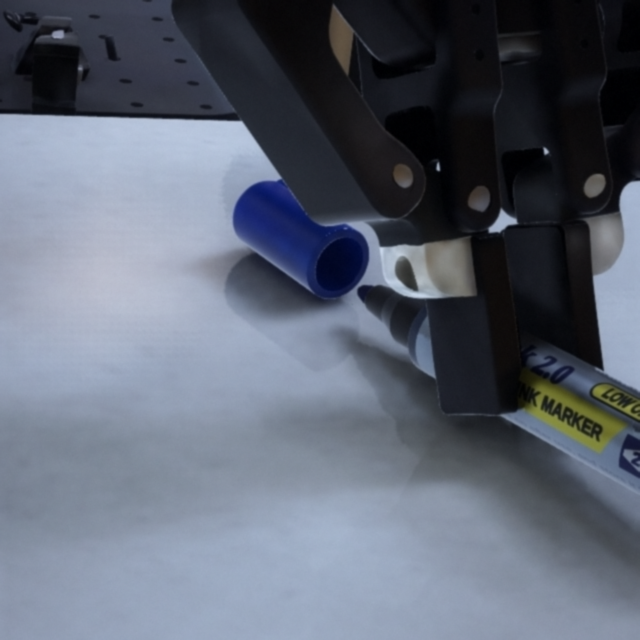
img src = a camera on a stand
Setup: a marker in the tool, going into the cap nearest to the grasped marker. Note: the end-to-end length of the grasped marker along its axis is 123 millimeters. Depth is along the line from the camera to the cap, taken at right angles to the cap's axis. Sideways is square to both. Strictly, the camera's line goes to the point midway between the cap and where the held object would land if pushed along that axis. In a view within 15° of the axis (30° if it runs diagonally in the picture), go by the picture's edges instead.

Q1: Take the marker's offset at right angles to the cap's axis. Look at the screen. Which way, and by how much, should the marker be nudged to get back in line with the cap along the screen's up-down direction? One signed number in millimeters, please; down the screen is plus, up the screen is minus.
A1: -2.2 mm
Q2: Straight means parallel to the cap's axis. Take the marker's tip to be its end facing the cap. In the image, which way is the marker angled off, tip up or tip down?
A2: Tip down
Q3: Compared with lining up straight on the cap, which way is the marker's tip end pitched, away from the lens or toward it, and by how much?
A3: Away from the lens, 3°
